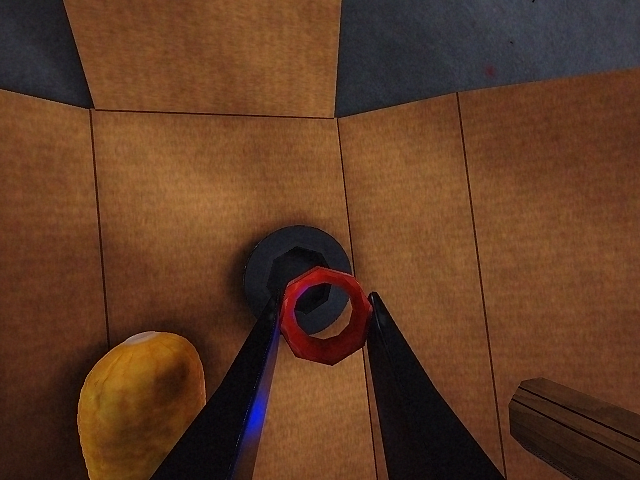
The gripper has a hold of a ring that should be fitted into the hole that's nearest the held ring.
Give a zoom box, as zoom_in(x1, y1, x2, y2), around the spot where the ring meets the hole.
zoom_in(240, 200, 420, 380)
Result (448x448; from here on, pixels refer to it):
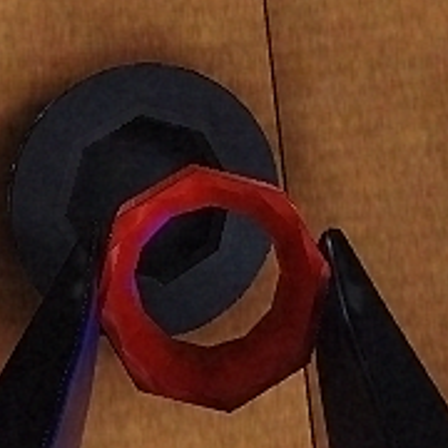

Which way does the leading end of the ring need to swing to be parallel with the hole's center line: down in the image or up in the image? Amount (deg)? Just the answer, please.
2° down

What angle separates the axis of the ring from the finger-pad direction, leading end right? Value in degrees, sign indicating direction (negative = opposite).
0

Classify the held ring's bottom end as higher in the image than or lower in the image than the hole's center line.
Lower

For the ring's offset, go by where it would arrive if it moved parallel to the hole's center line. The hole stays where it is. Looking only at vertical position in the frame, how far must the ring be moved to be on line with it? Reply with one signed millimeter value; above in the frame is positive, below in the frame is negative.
+9 mm
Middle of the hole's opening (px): (152, 200)
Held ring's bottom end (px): (206, 268)
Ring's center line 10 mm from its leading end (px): (210, 282)
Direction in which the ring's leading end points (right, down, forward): [-0.06, 0.04, 1.00]
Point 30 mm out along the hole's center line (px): (190, 215)
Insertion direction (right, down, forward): [-0.28, 0.06, 0.96]

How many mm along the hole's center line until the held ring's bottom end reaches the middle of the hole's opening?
Can't tell exactly when looking along the axis: roughly 29 to 44 mm. A side view would help.
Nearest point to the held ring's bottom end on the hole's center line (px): (193, 216)
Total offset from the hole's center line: 9 mm
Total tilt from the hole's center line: 13°
